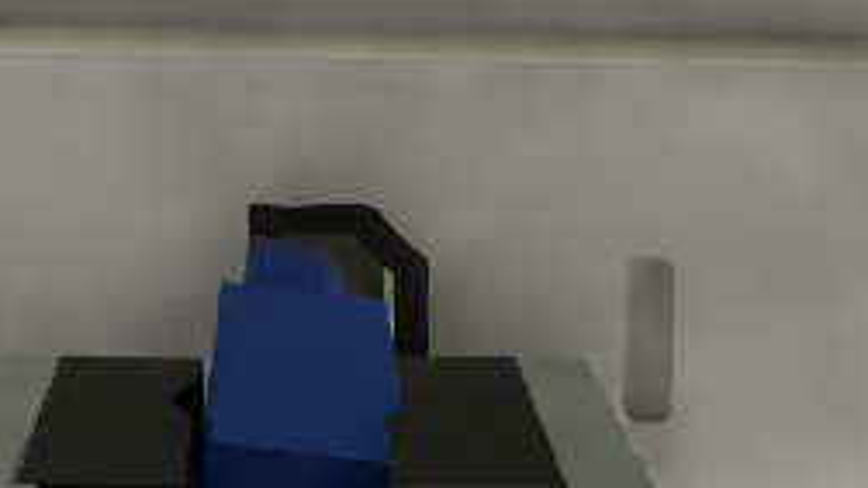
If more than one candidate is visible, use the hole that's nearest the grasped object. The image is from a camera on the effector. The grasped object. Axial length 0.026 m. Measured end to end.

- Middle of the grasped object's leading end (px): x=285, y=335
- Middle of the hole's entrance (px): x=336, y=340
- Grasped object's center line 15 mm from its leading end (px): x=286, y=475
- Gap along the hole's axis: 6.9 mm
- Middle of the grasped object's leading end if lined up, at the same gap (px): x=339, y=383
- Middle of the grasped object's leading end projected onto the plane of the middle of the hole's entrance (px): x=285, y=295
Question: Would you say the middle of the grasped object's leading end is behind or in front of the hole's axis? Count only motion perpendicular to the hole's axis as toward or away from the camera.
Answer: In front
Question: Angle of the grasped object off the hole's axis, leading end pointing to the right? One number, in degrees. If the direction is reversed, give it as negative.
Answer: -1
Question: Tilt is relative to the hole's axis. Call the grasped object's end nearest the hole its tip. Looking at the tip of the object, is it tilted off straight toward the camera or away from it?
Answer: Toward
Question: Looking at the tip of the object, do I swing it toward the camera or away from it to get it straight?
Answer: Away
